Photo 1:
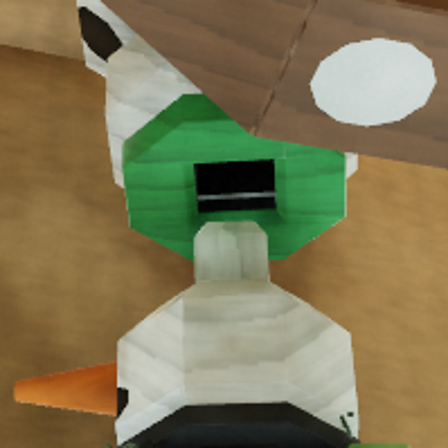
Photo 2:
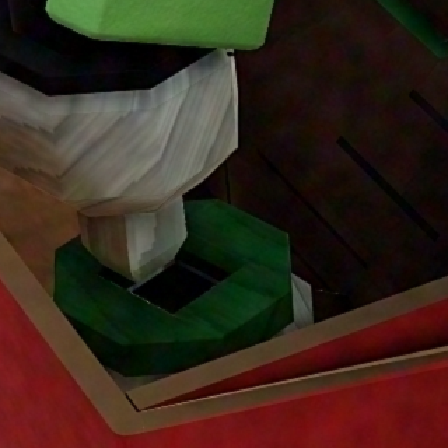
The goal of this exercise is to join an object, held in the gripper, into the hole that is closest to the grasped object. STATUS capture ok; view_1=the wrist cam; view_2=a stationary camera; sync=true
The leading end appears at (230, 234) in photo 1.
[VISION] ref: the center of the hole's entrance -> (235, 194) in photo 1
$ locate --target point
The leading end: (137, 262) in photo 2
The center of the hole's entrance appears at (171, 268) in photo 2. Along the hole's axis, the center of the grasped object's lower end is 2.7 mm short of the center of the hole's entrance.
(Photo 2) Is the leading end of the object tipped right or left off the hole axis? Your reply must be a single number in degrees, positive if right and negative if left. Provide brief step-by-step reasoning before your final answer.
Leading end at (137, 262)
20 mm back along its center line: (115, 102)
If it were straight, that would be at (119, 101)
The difference has a component of 3.8 px left
At about 10.02 px/mm, that's 3.8 / 10.02 = 0.4 mm
Its back end leans asin(0.4 / 20) = 1° that way, so its leading end points right
Answer: 1
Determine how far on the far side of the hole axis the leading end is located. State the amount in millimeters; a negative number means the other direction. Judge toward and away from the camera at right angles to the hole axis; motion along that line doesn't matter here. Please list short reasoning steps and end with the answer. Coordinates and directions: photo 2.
Photo 2: leading end at (137, 262), hole at (171, 268)
Photo 1: leading end at (230, 234), hole at (235, 194)
Let g be the gap along the axis, d the offset away from photo 2's camera, and s the offset to the right in photo 2
s ≈ -3.4 mm
In photo 2 it looks 1.0 mm out along the axis: 0.81 g + 0.59 d = 1.0
In photo 1 it looks 4.5 mm out along the axis: 0.76 g - 0.42 d - 0.49 s = 4.5
Solving: g = 2.7 mm, d = -1.9 mm
Answer: -1.9
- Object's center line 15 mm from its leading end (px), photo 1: (234, 347)
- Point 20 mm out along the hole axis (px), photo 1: (242, 343)
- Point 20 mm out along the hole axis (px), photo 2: (154, 110)
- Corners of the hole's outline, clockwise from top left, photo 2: (102, 273), (171, 228), (240, 263), (171, 310)
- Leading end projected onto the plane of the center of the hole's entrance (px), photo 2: (140, 282)
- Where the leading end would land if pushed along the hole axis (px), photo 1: (229, 216)
